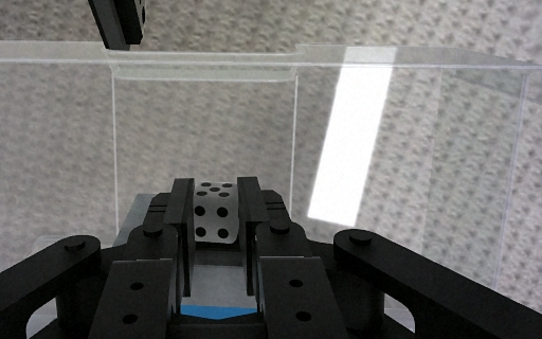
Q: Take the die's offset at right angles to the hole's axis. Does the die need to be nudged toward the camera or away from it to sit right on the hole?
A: Away from it
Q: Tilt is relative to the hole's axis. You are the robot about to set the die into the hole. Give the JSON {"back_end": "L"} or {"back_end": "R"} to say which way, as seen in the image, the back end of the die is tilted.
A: {"back_end": "L"}
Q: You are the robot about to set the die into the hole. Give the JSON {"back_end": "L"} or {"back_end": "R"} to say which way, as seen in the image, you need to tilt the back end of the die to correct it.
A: {"back_end": "R"}
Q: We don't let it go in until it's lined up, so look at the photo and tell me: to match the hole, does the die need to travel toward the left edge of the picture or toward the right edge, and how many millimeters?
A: Toward the right edge, 2 mm
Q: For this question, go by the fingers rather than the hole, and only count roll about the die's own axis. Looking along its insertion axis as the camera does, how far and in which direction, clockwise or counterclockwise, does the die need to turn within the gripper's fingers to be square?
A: It needs to turn 9.9° counterclockwise in the fingers.
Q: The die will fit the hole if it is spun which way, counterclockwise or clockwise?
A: counterclockwise
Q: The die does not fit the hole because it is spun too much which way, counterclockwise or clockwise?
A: clockwise
